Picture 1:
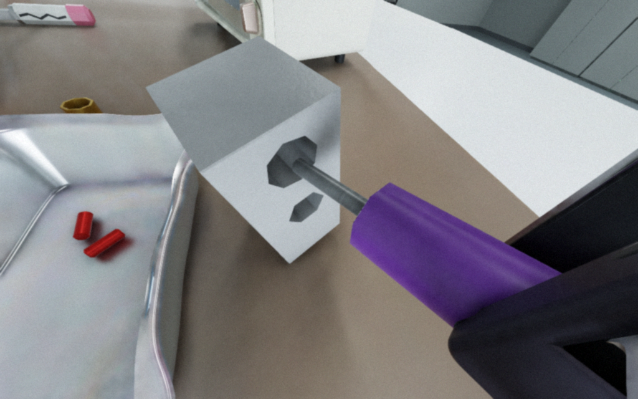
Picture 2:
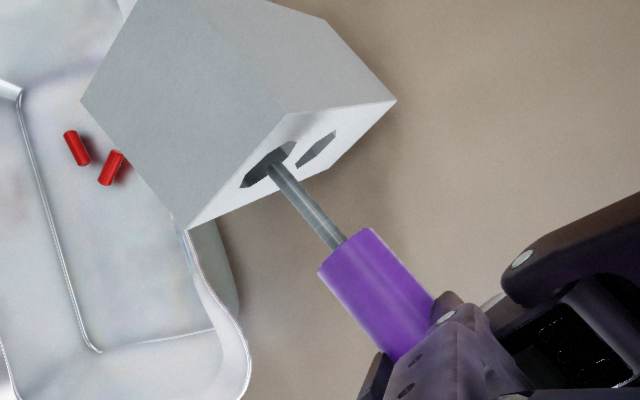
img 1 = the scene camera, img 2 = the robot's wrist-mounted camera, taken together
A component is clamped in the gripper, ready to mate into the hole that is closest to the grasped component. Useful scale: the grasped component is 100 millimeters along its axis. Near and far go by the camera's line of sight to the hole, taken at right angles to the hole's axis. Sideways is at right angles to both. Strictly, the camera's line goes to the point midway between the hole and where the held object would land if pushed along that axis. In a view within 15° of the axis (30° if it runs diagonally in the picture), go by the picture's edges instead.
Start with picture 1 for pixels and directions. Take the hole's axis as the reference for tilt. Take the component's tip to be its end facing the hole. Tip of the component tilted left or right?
Left

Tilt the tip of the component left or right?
Right

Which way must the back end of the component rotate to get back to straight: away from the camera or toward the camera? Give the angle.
Away from the camera, 8°

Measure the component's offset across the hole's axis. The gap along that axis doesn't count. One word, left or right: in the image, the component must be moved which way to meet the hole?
left

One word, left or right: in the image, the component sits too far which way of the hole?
right
